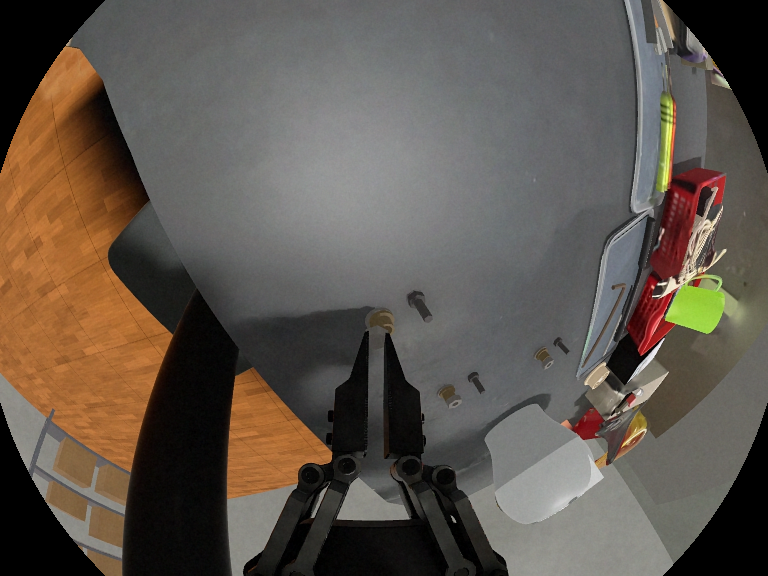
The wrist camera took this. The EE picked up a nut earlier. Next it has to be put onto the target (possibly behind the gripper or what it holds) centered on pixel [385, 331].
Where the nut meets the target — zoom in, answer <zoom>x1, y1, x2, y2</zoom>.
<zoom>310, 270, 410, 370</zoom>
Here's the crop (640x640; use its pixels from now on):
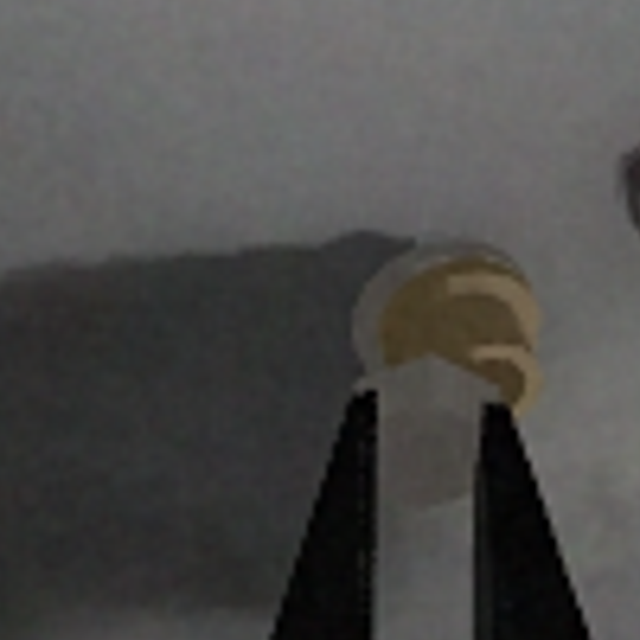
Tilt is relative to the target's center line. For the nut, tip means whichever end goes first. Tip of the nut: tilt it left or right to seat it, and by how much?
Left by 15°
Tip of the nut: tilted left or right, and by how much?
Right by 15°
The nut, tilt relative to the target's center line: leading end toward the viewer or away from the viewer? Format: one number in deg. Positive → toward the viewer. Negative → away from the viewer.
1
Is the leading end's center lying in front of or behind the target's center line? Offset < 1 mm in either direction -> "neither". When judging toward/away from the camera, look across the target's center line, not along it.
In front
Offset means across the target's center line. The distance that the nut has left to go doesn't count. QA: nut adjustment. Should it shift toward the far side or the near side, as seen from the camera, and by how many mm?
Far side, 3 mm
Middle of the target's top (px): (485, 391)
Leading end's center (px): (425, 410)
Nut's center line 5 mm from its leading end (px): (425, 458)
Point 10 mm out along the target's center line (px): (520, 474)
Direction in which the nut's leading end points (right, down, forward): [-0.03, -0.62, 0.79]
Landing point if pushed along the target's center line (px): (416, 387)
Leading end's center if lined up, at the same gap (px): (494, 414)
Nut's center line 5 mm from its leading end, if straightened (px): (441, 453)
